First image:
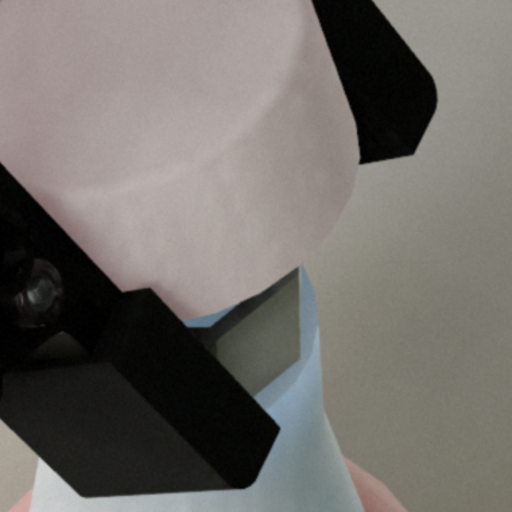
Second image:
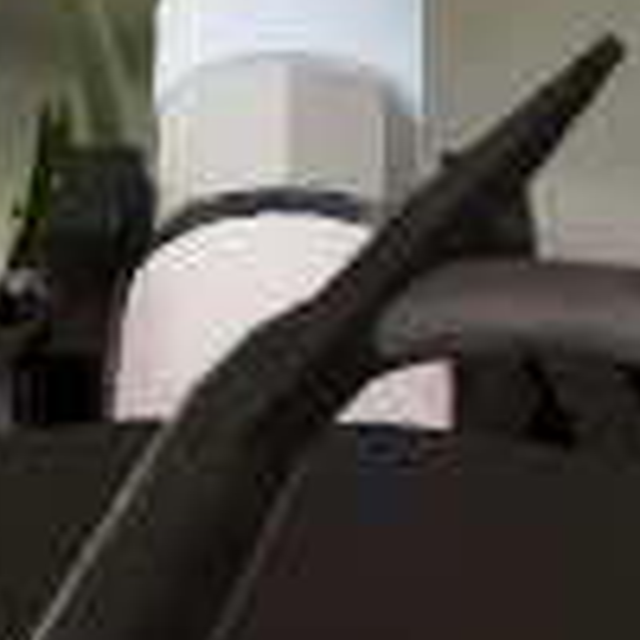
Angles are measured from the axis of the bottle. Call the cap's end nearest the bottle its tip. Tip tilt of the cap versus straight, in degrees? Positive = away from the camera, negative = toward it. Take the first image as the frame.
-7°
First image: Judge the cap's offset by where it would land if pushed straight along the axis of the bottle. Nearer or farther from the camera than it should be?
nearer
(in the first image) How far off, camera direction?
1 mm too close to the camera.
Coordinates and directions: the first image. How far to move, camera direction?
1 mm away from the camera.
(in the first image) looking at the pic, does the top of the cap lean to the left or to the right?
left
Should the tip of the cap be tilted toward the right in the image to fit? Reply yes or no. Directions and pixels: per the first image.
no
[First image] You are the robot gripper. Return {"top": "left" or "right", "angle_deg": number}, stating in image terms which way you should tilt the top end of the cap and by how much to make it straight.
{"top": "right", "angle_deg": 13}
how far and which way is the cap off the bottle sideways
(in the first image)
2 mm right
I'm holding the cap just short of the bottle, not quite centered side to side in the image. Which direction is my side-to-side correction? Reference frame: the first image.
Leftward.
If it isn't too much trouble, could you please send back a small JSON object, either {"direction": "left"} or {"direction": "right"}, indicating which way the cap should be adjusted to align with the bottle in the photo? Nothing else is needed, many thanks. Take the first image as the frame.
{"direction": "left"}
